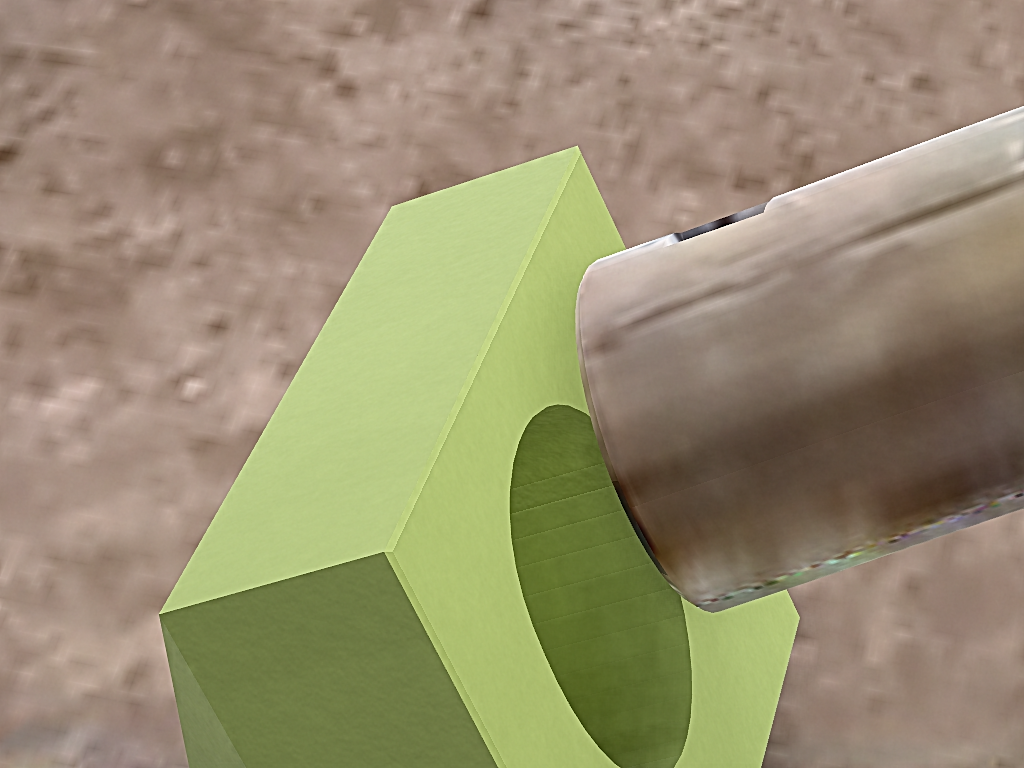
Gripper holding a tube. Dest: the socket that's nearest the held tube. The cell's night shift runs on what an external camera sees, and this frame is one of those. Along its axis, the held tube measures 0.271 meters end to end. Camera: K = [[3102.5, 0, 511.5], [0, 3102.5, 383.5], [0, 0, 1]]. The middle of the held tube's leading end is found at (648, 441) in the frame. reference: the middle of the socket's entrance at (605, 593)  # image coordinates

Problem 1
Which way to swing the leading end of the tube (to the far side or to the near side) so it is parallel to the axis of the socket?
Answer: Far side
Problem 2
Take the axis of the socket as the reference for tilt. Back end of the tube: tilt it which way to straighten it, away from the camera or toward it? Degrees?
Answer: Toward the camera, 5.2°
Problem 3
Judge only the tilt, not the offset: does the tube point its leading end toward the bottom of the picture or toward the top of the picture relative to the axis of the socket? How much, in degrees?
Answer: 3.0 degrees down
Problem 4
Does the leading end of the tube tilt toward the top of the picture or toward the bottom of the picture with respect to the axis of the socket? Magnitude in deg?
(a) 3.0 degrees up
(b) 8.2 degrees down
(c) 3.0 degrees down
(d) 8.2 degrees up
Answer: c
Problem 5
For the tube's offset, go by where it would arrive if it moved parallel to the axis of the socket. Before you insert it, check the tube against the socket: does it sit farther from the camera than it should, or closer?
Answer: Farther
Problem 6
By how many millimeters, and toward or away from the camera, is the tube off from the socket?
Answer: 20.5 mm away from the camera.
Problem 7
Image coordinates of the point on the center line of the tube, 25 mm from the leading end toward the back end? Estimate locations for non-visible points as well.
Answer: (783, 395)
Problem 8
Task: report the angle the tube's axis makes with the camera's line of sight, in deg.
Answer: 74.6
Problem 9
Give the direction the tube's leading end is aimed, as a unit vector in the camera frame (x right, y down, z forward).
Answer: [-0.90, 0.32, 0.30]
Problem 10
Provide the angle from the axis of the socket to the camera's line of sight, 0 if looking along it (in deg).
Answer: 67.8
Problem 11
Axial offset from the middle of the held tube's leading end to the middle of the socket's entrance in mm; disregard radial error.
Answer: 6.7 mm
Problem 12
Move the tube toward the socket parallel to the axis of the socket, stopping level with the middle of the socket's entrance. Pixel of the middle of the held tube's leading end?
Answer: (613, 451)
